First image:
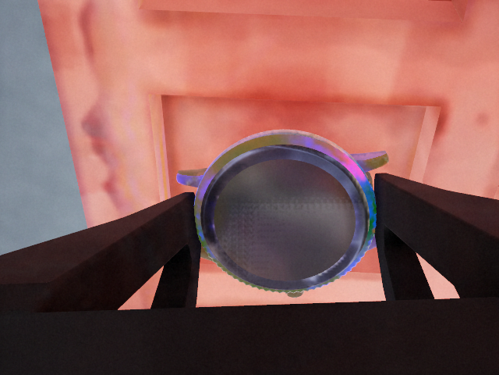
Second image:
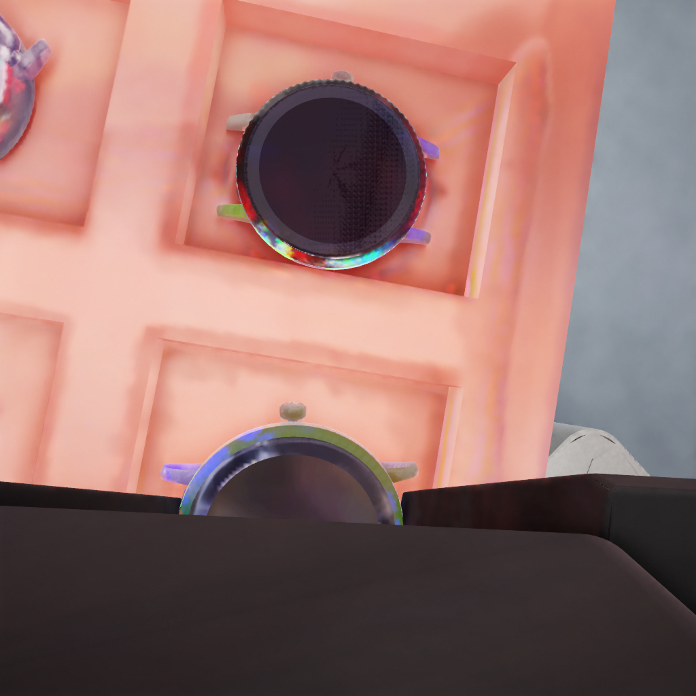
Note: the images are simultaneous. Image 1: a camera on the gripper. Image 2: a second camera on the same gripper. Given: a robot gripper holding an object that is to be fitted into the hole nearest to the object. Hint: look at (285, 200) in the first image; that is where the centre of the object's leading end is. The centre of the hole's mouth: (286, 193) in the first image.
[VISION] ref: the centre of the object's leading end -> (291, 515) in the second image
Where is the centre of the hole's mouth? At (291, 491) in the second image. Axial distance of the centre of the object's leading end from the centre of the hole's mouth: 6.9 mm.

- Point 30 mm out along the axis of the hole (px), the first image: (282, 279)
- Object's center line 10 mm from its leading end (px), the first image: (284, 221)
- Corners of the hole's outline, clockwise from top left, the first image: (145, 92), (442, 105), (399, 275), (166, 261)
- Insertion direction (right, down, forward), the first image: [0.08, -0.62, 0.78]
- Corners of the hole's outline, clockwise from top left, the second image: (153, 334), (464, 386), (425, 643), (103, 606)
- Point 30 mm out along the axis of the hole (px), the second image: (299, 523)
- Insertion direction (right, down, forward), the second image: [-0.13, 0.04, 0.99]
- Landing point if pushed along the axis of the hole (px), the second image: (290, 508)
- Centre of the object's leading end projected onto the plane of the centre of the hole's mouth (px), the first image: (285, 183)
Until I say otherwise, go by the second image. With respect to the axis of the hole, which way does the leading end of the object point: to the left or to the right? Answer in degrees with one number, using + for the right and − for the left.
+1.7
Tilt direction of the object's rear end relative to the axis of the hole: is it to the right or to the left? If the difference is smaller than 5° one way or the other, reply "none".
none
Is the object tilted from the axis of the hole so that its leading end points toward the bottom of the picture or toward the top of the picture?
Up
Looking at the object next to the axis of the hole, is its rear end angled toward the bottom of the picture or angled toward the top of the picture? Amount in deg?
10.9° down
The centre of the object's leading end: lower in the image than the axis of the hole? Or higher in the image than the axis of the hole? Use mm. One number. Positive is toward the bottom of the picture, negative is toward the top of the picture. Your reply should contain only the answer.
+3.5
